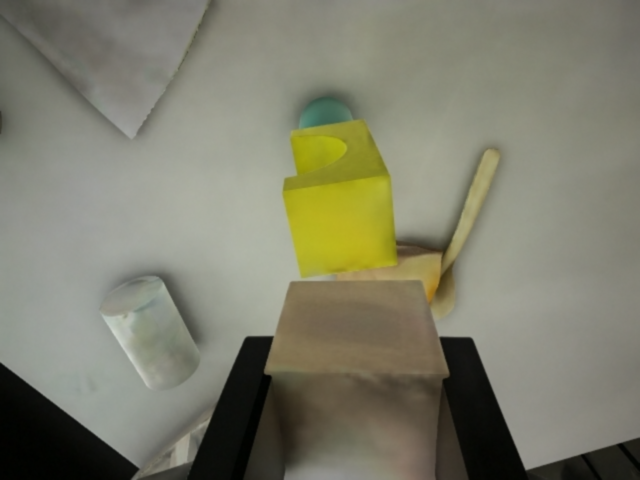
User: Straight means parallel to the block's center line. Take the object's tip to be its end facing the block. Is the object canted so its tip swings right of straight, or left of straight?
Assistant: Right
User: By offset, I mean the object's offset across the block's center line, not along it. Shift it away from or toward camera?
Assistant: Toward
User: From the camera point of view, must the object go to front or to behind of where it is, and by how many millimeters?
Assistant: To front, 9 mm
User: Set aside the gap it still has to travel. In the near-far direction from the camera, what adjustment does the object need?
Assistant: Move it nearer the camera.
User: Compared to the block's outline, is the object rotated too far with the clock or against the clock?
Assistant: with
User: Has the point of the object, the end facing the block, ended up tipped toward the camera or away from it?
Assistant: Away from it
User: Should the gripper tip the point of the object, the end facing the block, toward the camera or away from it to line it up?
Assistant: Toward the camera
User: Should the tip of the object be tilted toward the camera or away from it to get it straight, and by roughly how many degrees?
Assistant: Toward the camera, 6°
